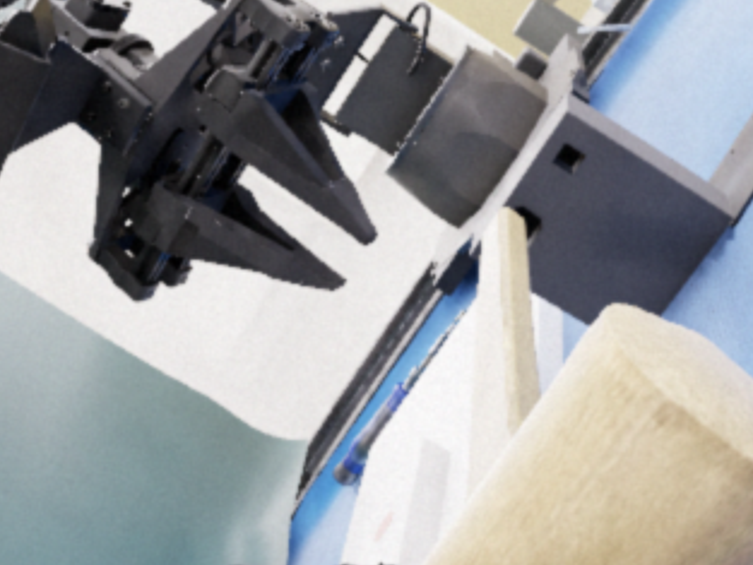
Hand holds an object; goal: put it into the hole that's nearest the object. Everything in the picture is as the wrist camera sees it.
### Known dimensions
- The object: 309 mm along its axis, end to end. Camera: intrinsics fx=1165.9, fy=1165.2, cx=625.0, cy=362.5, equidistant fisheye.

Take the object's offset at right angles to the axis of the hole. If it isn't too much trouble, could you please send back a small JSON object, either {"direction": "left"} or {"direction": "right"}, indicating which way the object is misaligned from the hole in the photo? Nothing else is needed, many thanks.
{"direction": "left"}
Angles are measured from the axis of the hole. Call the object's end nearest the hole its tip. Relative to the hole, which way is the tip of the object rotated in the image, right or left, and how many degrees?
Left, 3 degrees
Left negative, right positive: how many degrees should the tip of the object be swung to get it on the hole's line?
3°
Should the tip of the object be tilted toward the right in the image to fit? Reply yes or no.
yes
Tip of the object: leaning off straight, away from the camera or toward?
Away
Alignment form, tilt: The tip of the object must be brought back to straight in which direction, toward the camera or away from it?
The tip must be brought back 6° toward the camera.
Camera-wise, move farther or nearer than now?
Farther
